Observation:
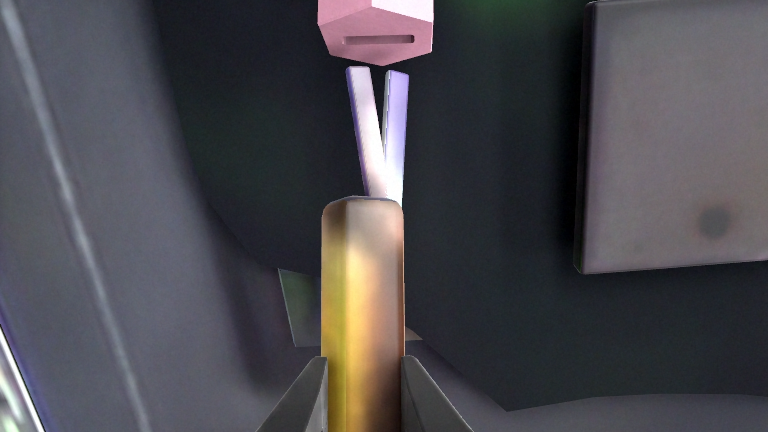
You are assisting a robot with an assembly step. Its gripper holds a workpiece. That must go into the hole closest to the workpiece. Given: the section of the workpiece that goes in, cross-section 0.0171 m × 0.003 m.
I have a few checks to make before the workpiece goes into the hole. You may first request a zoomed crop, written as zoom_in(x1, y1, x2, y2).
zoom_in(240, 0, 540, 300)
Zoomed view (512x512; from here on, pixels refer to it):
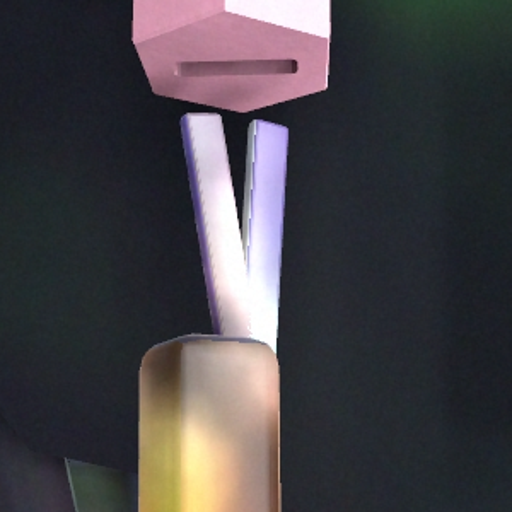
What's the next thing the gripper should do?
Turn the workpiece 30 degrees counterclockwise, as seen from its tail end. Then slide it straight in.
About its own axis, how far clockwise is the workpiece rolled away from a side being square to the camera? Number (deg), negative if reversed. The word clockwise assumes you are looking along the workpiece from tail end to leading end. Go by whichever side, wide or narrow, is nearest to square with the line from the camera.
26
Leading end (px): (235, 117)
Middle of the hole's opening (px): (235, 68)
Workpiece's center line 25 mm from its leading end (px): (235, 281)
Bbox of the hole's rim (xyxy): [170, 58, 297, 76]
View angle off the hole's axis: 63 degrees
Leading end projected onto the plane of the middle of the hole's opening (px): (236, 69)
